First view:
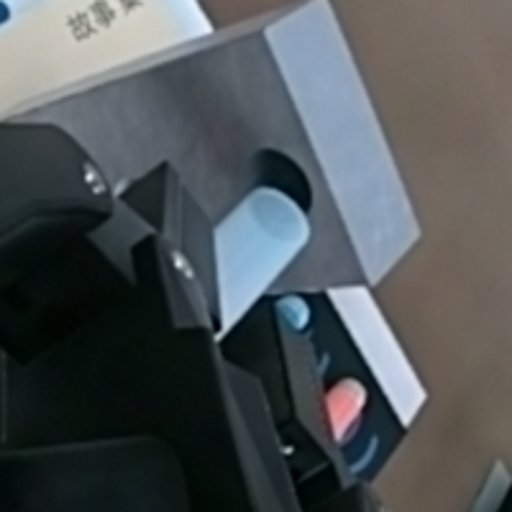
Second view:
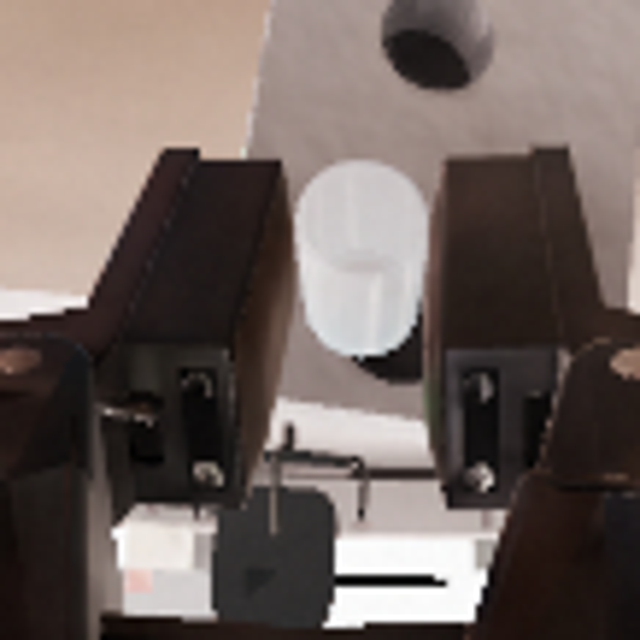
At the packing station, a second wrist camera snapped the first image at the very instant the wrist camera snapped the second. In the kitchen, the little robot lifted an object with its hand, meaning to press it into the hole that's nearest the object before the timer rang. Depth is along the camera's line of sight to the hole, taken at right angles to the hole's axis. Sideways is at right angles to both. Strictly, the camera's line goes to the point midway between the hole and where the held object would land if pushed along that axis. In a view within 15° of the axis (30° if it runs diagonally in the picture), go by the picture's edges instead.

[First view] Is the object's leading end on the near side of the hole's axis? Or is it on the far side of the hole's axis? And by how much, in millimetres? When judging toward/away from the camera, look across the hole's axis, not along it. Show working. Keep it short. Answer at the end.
The first view: leading end at (277, 218), hole at (276, 186)
The second view: leading end at (361, 302), hole at (403, 322)
Let g be the gap along the axis, d the offset away from the first view's camera, and s the offset downward in the first view
s ≈ 5.2 mm
In the first view it looks 4.0 mm out along the axis: 0.7 g + 0.71 d - 0.01 s = 4.0
In the second view it looks -6.0 mm across the axis (right is positive): -0.83 d - 0.56 s = -6.0
Solving: g = 2.0 mm, d = 3.7 mm
=> Far side, 3.7 mm
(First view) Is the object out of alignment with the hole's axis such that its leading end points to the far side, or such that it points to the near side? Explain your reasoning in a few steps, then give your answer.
Leading end at (277, 218)
20 mm back along its center line: (221, 277)
If it were straight, that would be at (222, 265)
The difference has a component of 9.2 px to the far side
At about 3.24 px/mm, that's 9.2 / 3.24 = 2.8 mm
Its rear end leans asin(2.8 / 20) = 8° that way, so its leading end points to the near side
=> Near side
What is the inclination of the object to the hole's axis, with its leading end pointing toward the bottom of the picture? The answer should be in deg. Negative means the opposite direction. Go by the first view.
-5
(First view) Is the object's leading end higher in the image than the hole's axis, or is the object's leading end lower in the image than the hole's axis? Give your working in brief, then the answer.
Leading end at (277, 218), hole at (276, 186)
Gap along the axis ≈ 2.0 mm
Pushed straight in, it lands at (283, 213)
Its miss has a component of 24.7 px toward the bottom of the picture
Scale that way ≈ 4.78 px/mm
Offset = 24.7 / 4.78 = 5.2 mm
=> Lower
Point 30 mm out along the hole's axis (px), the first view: (189, 257)
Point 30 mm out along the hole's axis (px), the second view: (442, 277)
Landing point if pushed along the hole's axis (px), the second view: (359, 305)
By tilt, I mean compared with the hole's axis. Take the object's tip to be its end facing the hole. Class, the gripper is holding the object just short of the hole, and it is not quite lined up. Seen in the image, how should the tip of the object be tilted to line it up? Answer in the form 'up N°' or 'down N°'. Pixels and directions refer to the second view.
up 6°
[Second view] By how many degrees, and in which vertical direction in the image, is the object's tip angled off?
6° down
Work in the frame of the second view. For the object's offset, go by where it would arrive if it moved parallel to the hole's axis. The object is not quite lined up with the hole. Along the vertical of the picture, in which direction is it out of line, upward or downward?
Upward
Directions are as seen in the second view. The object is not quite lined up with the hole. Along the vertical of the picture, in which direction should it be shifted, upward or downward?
Downward
